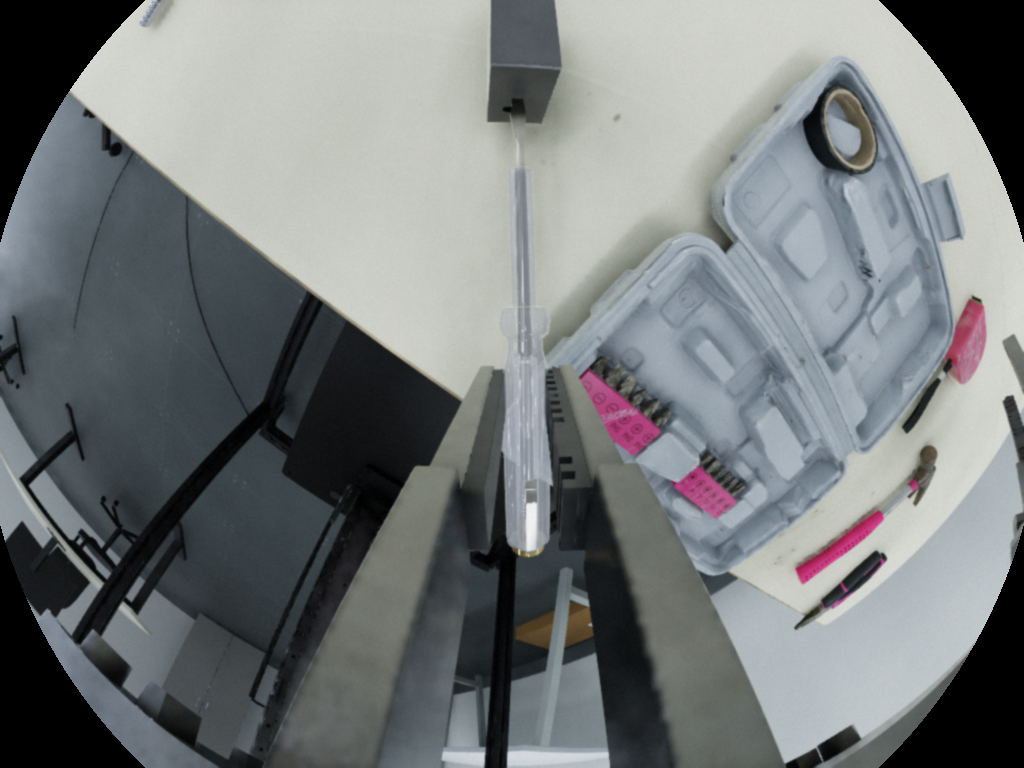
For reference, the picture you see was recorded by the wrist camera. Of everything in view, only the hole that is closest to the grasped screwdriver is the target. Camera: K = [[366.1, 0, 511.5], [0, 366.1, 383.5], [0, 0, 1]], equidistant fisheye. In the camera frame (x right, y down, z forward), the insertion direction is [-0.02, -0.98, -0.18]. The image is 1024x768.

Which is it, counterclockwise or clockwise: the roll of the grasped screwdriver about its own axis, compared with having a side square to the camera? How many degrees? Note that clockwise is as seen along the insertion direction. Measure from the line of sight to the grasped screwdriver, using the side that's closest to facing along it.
Can't tell exactly from this view: probably between 18 degrees clockwise and 12 degrees counterclockwise. A closer look or another angle would help.
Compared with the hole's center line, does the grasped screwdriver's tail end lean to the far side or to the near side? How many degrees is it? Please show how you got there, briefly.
Leading end at [517, 99]
50 mm back along its center line: [523, 268]
If it were straight, that would be at [521, 268]
The difference has a component of 0.8 px to the far side
At about 0.51 px/mm, that's 0.8 / 0.51 = 1.6 mm
Its tail end leans asin(1.6 / 50) = 2° that way, so its leading end points to the near side
Answer: far side, 2 degrees
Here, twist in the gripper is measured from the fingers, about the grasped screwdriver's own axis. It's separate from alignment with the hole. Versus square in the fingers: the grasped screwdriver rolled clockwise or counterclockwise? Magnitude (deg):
Unclear from this view: somewhere between 20 degrees clockwise and 11 degrees counterclockwise. A closer look or another angle would help.
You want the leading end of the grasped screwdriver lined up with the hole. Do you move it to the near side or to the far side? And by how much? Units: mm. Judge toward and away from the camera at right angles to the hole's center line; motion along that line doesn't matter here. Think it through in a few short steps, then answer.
Leading end at [517, 99], hole at [511, 109]
Gap along the axis ≈ 0.7 mm
Pushed straight in, it lands at [517, 97]
Its miss has a component of 12.1 px to the near side
Scale that way ≈ 1.76 px/mm
Offset = 12.1 / 1.76 = 6.9 mm
Answer: far side, 6.9 mm
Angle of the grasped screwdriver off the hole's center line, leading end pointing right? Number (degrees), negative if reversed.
0
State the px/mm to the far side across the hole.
1.7
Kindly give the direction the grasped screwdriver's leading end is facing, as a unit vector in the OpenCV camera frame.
[-0.03, -0.98, -0.21]
